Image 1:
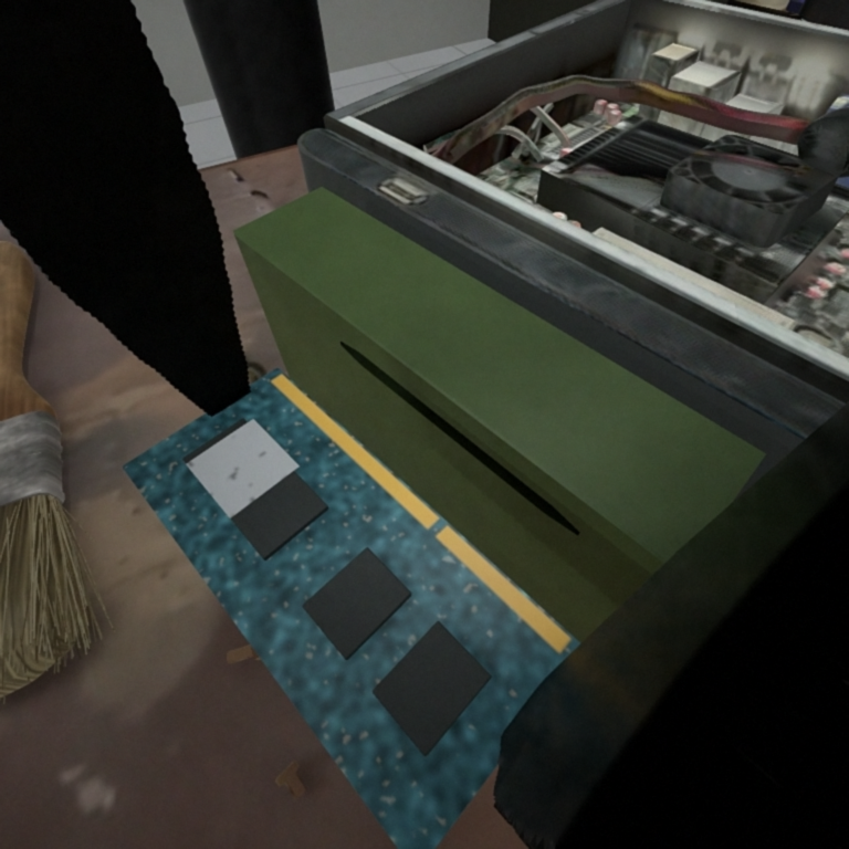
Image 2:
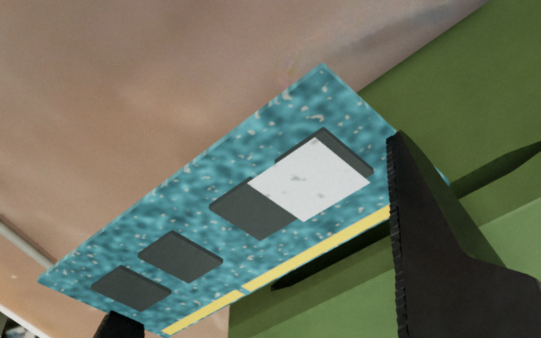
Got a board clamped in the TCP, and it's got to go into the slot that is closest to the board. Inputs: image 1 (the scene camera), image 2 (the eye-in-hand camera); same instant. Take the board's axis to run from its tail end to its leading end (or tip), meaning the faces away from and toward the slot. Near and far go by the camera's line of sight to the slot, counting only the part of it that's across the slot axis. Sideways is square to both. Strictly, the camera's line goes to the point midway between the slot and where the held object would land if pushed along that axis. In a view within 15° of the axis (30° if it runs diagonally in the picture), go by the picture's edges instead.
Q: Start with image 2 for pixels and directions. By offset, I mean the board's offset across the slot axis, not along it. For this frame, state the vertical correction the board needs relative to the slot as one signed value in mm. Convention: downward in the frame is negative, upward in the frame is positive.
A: +19 mm

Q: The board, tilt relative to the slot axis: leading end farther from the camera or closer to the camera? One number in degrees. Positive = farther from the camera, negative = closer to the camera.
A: 0.7

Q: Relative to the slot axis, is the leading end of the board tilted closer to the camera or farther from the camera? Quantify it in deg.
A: 0.7° farther

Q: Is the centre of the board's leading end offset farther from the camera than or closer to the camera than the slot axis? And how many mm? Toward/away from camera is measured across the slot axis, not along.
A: 7 mm closer

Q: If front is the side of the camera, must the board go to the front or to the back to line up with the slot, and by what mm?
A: To the back, 7 mm.
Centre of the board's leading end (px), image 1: [402, 482]
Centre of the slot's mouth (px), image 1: [442, 425]
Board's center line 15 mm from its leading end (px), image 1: [327, 547]
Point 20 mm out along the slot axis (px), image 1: [372, 484]
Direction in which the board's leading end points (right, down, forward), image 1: [0.71, -0.58, 0.40]
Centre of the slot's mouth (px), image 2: [389, 225]
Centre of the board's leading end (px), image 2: [285, 272]
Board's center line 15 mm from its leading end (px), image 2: [224, 235]
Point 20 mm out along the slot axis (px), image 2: [329, 177]
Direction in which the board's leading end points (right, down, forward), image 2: [0.69, 0.50, 0.52]
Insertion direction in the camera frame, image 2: [0.69, 0.51, 0.51]
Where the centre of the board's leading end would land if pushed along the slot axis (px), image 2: [356, 315]
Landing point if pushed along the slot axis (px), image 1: [490, 406]
